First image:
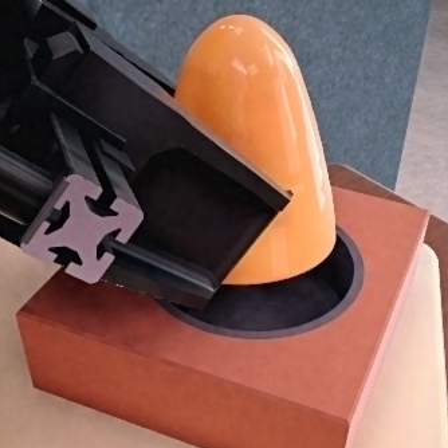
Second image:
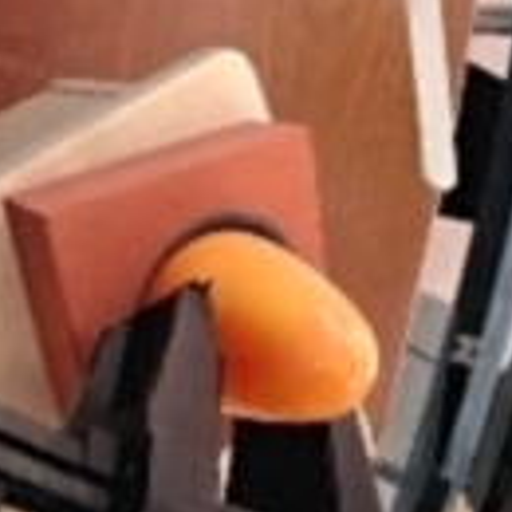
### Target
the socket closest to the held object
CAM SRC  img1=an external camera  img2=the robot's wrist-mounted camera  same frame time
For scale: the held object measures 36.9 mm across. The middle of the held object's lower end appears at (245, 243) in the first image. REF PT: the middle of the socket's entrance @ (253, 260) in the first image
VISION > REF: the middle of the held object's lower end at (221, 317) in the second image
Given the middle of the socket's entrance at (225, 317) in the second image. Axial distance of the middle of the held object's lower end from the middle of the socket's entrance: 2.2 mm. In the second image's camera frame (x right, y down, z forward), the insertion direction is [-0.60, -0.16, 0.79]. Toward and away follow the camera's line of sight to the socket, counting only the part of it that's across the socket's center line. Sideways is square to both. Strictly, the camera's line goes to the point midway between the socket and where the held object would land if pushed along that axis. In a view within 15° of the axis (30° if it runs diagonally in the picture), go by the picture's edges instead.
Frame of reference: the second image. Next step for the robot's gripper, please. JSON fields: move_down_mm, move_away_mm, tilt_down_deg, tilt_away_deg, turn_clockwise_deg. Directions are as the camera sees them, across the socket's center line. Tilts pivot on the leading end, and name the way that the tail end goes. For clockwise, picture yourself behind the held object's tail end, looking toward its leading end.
{"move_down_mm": -0.3, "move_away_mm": 3.1, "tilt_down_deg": 0, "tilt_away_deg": 9, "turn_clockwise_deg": 0}
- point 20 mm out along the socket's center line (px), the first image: (257, 177)
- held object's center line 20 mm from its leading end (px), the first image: (242, 152)
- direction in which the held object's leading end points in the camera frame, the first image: [0.02, 0.84, 0.55]
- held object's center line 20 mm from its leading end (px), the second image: (273, 340)
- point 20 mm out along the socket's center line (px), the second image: (287, 345)
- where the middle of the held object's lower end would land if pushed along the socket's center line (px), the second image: (214, 314)
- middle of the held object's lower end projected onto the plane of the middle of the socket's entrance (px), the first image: (245, 252)
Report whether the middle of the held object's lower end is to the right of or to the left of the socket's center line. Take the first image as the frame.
left
